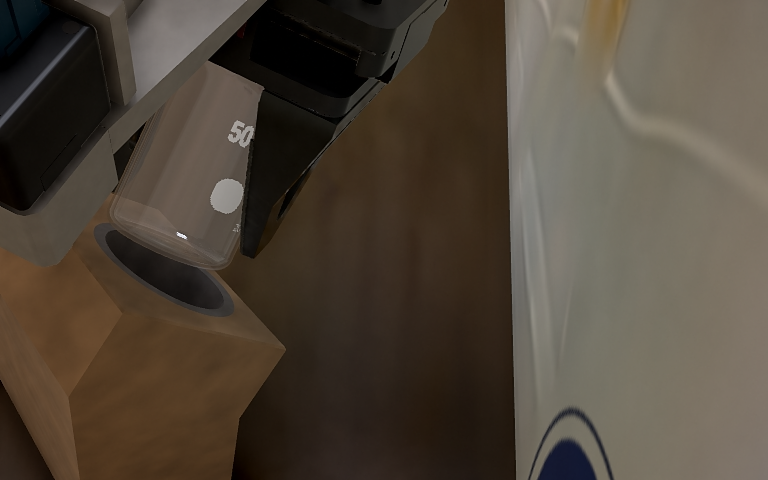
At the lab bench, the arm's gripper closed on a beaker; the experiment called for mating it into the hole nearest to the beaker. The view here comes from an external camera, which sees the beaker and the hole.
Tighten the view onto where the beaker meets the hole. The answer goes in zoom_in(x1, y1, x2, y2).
zoom_in(0, 0, 380, 380)
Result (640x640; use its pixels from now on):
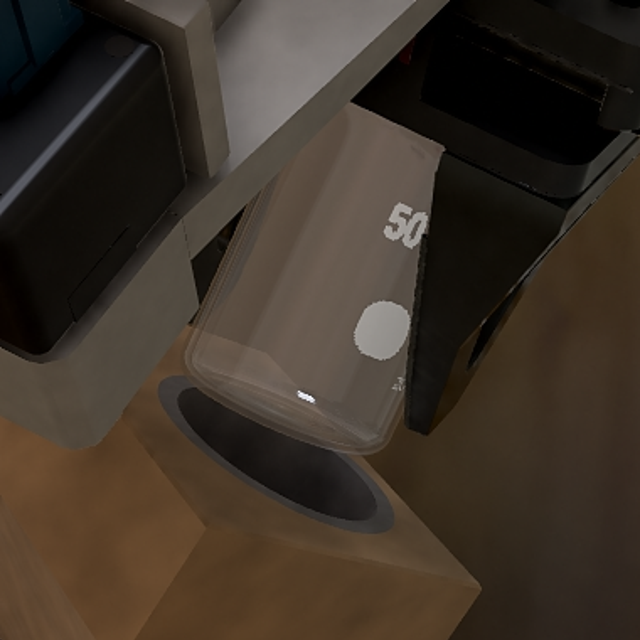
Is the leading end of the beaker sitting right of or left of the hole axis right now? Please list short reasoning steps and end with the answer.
Leading end at [277, 416], hole at [279, 452]
Gap along the axis ≈ 5.7 mm
Pushed straight in, it lands at [261, 440]
Its miss has a component of 21.8 px left
Scale that way ≈ 5.47 px/mm
Offset = 21.8 / 5.47 = 4.0 mm
Final answer: left
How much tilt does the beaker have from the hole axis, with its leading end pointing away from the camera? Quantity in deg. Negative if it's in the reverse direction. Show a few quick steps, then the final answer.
If it were straight, the beaker would be seen about 74° from end-on
It's seen about 81° from end-on
Its rear end leans 81 - 74 = 7° away from the camera, so its leading end points towards the camera
Final answer: -7
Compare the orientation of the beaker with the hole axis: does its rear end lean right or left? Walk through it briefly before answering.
Leading end at [277, 416]
50 mm back along its center line: [390, 170]
If it were straight, that would be at [423, 191]
The difference has a component of 39.8 px left
At about 5.6 px/mm, that's 39.8 / 5.6 = 7.1 mm
Its rear end leans asin(7.1 / 50) = 8° that way, so its leading end points right
Final answer: left
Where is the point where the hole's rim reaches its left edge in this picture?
[180, 391]
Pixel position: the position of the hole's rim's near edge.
[260, 484]
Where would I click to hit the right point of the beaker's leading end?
[374, 458]
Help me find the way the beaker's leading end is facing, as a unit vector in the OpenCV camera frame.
[-0.43, 0.90, 0.05]
